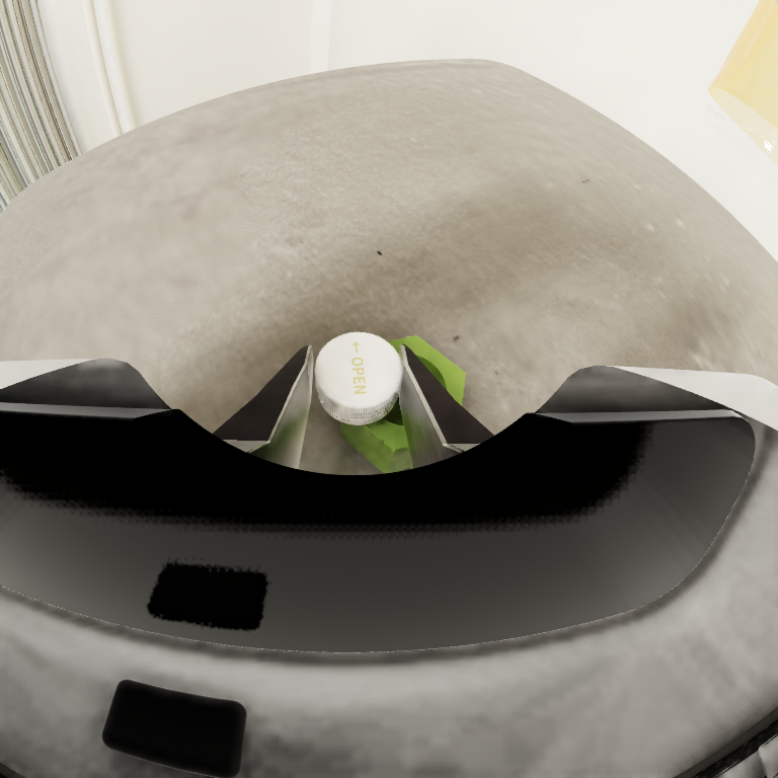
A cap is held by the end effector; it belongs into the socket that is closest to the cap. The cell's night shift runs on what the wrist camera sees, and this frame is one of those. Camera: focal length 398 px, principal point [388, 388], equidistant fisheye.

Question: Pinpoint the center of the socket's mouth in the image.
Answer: [406, 387]
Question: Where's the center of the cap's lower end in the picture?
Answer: [357, 387]
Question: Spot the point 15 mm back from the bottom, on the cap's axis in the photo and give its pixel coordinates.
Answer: [359, 367]
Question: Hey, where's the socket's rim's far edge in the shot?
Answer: [412, 354]
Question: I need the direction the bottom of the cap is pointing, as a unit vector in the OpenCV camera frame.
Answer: [-0.10, 0.45, 0.89]
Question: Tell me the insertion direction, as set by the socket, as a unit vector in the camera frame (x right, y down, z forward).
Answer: [-0.11, 0.46, 0.88]
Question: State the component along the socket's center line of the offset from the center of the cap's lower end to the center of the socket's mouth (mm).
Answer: 2.3 mm
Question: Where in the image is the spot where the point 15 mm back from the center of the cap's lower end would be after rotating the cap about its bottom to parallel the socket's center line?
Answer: [359, 366]
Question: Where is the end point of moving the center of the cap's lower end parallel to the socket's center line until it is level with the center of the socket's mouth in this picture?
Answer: [357, 390]
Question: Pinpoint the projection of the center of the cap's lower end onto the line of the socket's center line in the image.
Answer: [407, 385]
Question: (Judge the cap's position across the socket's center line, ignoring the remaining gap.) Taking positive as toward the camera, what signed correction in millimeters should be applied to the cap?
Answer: -5.1 mm
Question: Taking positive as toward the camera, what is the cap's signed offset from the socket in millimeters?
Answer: +5.1 mm
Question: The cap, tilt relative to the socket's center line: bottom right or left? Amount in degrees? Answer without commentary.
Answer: 0°
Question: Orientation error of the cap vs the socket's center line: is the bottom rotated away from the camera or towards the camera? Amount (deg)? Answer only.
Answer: away, 1°
